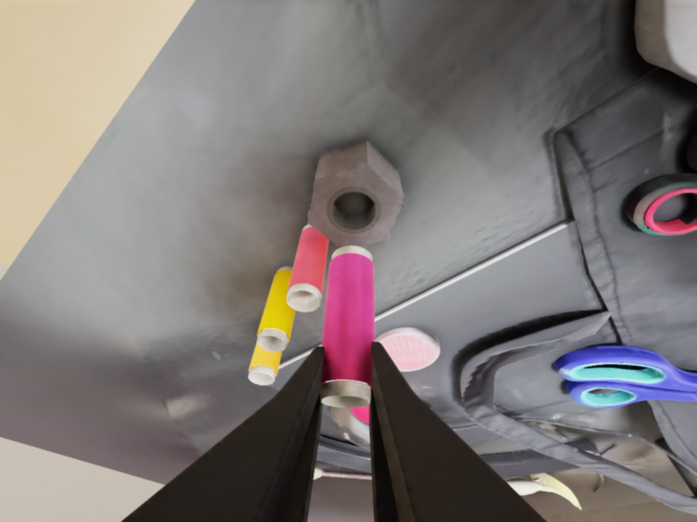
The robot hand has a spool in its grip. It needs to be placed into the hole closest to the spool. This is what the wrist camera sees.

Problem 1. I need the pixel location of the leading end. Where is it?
(352,257)
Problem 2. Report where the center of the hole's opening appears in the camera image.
(353,211)
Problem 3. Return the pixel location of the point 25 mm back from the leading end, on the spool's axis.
(349,310)
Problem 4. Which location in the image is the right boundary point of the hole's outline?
(375,212)
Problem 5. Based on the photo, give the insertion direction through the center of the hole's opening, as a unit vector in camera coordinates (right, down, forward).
[0.03, -0.64, 0.76]
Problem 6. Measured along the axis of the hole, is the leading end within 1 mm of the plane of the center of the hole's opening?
No
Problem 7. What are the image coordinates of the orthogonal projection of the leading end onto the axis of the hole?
(352,249)
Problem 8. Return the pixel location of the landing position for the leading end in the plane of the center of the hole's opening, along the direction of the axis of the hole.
(353,219)
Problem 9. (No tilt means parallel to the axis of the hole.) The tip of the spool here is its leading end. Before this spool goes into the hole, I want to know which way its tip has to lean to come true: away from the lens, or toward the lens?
Away from the lens
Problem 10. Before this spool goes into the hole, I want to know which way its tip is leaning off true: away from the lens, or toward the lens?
Toward the lens
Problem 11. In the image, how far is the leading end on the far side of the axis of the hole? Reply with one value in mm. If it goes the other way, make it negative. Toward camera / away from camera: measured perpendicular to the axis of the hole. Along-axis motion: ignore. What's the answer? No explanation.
+4.4
